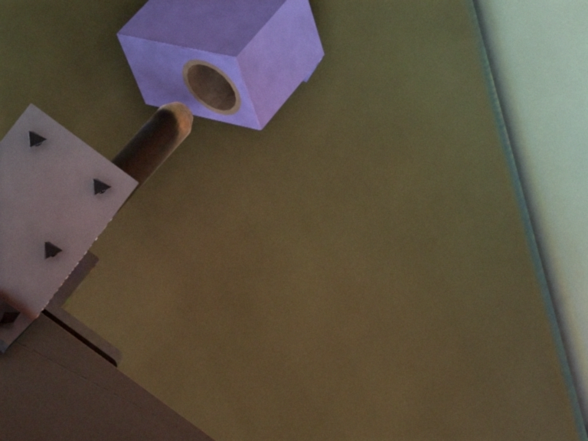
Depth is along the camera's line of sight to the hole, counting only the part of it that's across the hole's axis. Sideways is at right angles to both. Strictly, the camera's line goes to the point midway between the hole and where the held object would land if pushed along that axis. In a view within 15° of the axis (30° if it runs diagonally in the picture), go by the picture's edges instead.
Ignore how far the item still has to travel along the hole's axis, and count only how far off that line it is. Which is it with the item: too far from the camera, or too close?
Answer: Too far from the camera, 5.3 mm.

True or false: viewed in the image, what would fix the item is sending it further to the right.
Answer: True

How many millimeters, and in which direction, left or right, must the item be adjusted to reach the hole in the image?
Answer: 1.6 mm, right

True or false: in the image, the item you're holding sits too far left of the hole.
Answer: True
